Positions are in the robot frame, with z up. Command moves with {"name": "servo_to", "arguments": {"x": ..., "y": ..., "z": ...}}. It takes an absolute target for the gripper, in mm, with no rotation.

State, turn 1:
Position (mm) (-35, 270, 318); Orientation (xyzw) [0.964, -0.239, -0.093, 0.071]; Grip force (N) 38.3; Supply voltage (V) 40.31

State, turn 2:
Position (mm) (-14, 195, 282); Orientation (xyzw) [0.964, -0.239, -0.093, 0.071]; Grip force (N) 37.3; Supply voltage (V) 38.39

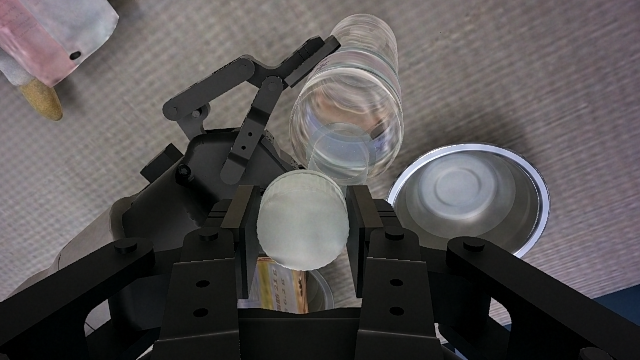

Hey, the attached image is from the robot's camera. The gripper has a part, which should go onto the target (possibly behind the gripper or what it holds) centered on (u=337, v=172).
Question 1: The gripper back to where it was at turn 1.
{"name": "servo_to", "arguments": {"x": -35, "y": 270, "z": 318}}

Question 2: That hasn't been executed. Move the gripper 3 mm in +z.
{"name": "servo_to", "arguments": {"x": -14, "y": 195, "z": 285}}

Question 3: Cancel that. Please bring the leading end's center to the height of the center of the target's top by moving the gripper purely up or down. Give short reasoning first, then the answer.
Now at (-14, 195, 282)
Move by (0, 0, -34)
x: -14 + 0 = -14
y: 195 + 0 = 195
z: 282 - 34 = 248
Final answer: {"name": "servo_to", "arguments": {"x": -14, "y": 195, "z": 248}}

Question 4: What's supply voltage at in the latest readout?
38.39 V
